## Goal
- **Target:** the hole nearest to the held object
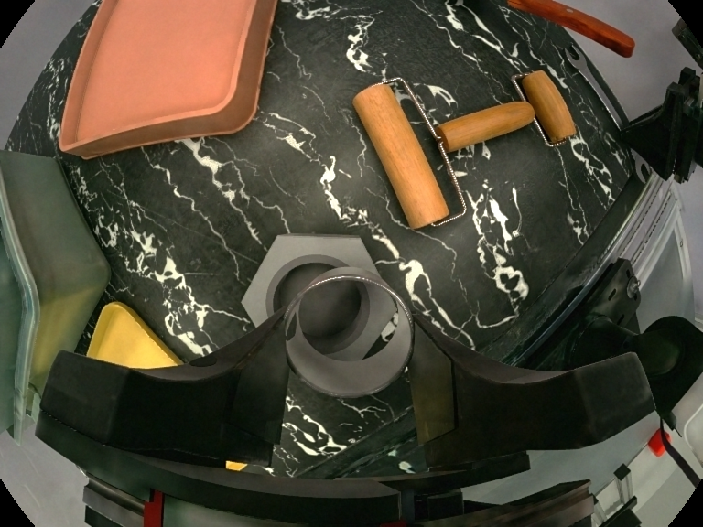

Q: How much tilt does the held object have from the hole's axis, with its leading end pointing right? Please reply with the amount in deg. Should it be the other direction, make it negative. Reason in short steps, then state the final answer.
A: Leading end at [348, 317]
30 mm back along its center line: [348, 338]
If it were straight, that would be at [347, 338]
The difference has a component of 0.3 px right
At about 2.18 px/mm, that's 0.3 / 2.18 = 0.1 mm
Its back end leans asin(0.1 / 30) = 0° that way
So: 0
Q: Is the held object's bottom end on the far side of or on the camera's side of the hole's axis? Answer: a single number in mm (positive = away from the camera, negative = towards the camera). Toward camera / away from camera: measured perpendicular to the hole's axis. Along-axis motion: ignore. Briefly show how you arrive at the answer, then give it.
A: Leading end at [348, 317], hole at [316, 307]
Gap along the axis ≈ 26.5 mm
Pushed straight in, it lands at [348, 303]
Its miss has a component of 10.4 px towards the camera
Scale that way ≈ 1.46 px/mm
Offset = 10.4 / 1.46 = 7.1 mm
So: -7.1
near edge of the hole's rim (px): [326, 263]
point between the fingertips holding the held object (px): [348, 307]
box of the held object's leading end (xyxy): [298, 267, 399, 362]
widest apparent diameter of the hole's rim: 90 px
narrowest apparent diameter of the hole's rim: 84 px
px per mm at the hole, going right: 1.5
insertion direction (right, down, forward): [0.00, -0.14, 0.99]
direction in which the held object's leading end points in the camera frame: [-0.01, -0.14, 0.99]
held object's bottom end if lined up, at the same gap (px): [311, 321]
